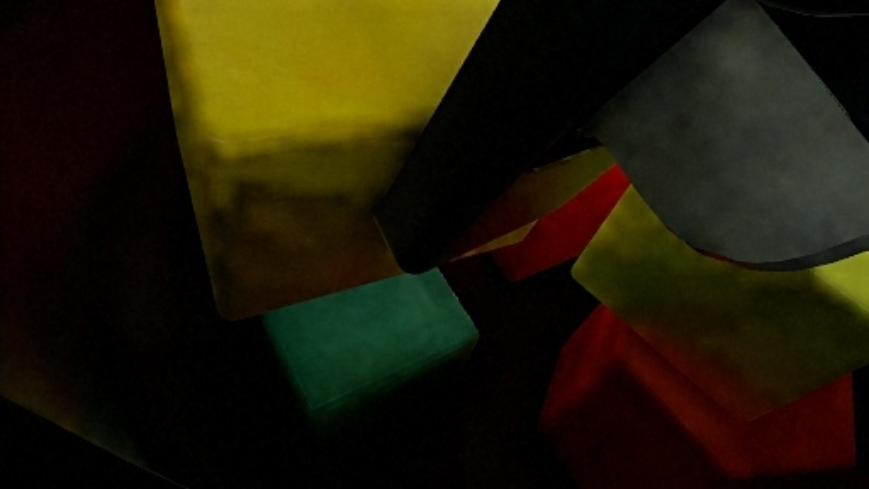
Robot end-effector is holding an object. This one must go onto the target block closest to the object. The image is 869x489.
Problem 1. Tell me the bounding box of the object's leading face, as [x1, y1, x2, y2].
[166, 94, 527, 327]

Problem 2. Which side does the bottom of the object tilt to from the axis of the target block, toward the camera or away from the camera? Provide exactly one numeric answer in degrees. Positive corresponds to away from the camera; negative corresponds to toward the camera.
2.5

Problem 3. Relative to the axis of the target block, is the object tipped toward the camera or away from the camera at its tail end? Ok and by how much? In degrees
toward, 2.5 degrees

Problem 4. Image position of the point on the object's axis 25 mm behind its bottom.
x=393, y=34

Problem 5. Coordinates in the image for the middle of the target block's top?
x=359, y=296

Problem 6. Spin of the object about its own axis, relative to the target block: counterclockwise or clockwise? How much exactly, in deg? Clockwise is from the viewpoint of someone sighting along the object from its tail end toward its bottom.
clockwise, 4.8 degrees

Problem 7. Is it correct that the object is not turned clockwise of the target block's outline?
No

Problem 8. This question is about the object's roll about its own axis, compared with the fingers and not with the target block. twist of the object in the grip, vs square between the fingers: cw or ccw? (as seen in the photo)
cw

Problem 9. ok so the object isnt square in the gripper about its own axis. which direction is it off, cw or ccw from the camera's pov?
cw

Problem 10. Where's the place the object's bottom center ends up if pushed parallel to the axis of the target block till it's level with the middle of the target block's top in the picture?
x=345, y=290

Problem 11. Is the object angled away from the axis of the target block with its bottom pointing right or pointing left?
left

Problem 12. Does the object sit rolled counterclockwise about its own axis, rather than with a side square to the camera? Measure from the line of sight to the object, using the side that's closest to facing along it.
yes

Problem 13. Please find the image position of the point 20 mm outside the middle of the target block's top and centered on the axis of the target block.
x=368, y=227

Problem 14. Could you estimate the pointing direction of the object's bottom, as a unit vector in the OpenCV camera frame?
[-0.26, 0.51, 0.82]

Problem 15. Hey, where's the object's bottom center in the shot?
x=354, y=189

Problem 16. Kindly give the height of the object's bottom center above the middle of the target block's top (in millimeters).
27 mm

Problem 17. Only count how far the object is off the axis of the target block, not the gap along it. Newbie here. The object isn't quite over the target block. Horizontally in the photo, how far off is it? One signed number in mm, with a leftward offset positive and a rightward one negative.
+2 mm

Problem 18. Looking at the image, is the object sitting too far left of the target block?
Yes

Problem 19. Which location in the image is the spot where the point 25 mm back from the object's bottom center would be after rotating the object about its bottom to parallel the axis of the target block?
x=369, y=22

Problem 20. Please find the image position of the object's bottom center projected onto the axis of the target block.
x=373, y=196

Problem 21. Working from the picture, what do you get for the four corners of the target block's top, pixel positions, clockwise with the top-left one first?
x=235, y=256, x=398, y=201, x=484, y=335, x=308, y=420

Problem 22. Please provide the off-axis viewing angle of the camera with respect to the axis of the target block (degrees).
29.1 degrees
